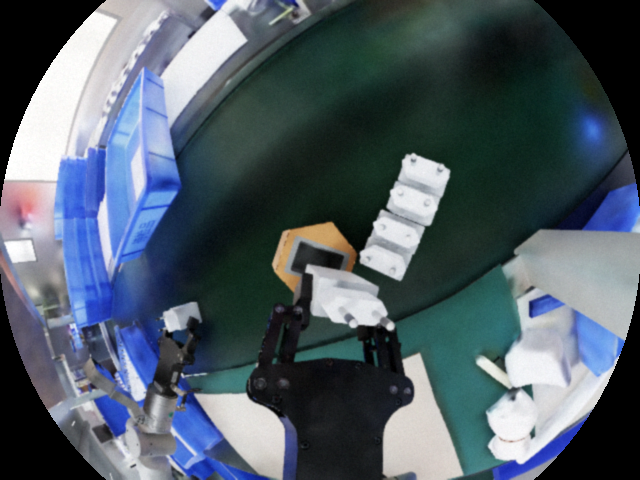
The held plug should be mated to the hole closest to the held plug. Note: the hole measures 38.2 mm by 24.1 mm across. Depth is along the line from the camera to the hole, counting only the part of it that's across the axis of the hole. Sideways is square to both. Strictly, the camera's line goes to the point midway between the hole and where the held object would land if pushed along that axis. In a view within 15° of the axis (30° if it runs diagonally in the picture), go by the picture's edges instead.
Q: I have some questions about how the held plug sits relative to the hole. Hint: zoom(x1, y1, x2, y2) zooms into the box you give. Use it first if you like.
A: zoom(250, 190, 430, 370)
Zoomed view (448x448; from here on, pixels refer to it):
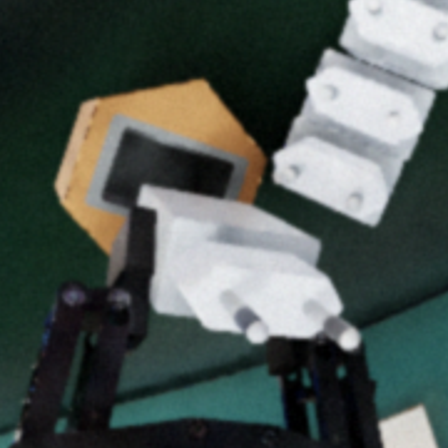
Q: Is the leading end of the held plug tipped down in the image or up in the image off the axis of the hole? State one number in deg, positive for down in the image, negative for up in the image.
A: -3
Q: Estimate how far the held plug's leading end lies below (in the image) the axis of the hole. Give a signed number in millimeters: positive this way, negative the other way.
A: 10
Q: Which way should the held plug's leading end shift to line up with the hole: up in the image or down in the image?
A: Up
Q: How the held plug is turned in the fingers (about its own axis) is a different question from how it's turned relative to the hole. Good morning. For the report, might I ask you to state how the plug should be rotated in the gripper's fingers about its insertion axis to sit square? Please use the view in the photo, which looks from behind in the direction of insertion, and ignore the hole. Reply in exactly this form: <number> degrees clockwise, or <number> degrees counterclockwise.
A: 4 degrees clockwise
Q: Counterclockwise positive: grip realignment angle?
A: -4°
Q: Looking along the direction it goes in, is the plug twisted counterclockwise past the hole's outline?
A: Yes.
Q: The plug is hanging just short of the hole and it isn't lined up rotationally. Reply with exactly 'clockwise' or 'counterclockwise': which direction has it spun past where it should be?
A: counterclockwise
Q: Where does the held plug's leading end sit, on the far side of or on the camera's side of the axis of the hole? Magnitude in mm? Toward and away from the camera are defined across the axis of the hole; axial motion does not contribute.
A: Far side, 13 mm
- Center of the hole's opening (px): (169, 181)
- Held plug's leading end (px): (191, 229)
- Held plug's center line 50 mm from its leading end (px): (243, 278)
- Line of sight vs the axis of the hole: 16 deg
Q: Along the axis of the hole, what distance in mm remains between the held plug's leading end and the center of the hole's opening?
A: Can't tell exactly from this far: about 0 to 12 mm. A closer look would help.
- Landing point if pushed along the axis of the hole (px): (187, 227)
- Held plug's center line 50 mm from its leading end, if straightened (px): (254, 271)
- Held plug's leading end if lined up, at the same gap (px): (173, 183)
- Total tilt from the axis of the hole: 3 deg
